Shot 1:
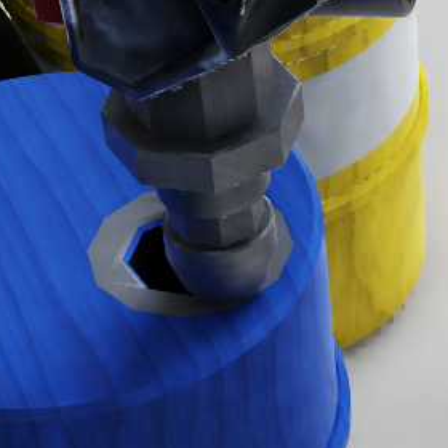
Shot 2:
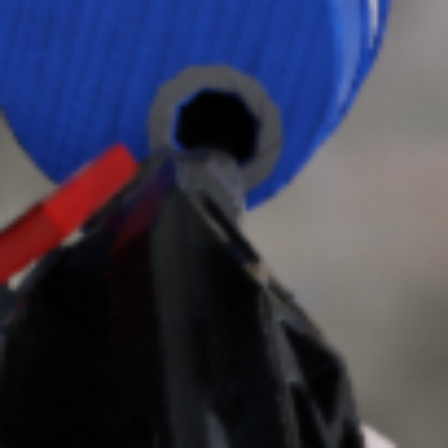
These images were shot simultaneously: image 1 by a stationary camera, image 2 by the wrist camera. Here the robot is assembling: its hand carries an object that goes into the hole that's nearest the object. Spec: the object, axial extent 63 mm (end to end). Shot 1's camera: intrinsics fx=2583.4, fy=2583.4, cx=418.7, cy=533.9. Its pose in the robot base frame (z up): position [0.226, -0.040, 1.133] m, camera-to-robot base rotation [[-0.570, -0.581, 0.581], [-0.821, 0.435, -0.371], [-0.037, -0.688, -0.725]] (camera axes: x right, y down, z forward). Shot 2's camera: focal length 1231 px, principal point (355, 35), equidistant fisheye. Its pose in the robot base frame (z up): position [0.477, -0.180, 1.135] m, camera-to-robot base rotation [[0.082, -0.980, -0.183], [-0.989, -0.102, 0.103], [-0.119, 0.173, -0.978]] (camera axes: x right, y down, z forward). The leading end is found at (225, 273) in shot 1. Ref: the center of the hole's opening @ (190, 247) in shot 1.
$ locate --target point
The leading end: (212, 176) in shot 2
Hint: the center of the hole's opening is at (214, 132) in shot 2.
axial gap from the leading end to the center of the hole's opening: 1.0 mm
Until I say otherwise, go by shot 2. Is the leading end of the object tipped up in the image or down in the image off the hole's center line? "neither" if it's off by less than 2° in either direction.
neither
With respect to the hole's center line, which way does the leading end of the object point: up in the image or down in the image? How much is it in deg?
0°
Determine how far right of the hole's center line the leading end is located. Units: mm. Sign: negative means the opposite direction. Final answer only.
-0.3
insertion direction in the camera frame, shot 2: [0.12, -0.17, 0.98]
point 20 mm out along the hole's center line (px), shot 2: (182, 166)
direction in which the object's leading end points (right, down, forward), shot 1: [0.05, 0.69, 0.73]
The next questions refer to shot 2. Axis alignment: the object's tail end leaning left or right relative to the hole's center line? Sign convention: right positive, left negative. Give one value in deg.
-1
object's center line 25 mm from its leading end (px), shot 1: (199, 86)
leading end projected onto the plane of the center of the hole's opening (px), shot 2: (213, 175)
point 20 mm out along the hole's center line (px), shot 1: (170, 100)
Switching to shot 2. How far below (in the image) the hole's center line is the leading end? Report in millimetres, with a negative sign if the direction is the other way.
7.1
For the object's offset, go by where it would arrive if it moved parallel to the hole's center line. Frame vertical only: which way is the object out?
Toward the bottom
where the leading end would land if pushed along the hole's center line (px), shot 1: (226, 280)
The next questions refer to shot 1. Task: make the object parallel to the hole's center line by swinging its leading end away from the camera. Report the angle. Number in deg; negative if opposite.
0
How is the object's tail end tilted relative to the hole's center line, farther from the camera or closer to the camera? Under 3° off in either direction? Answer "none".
none
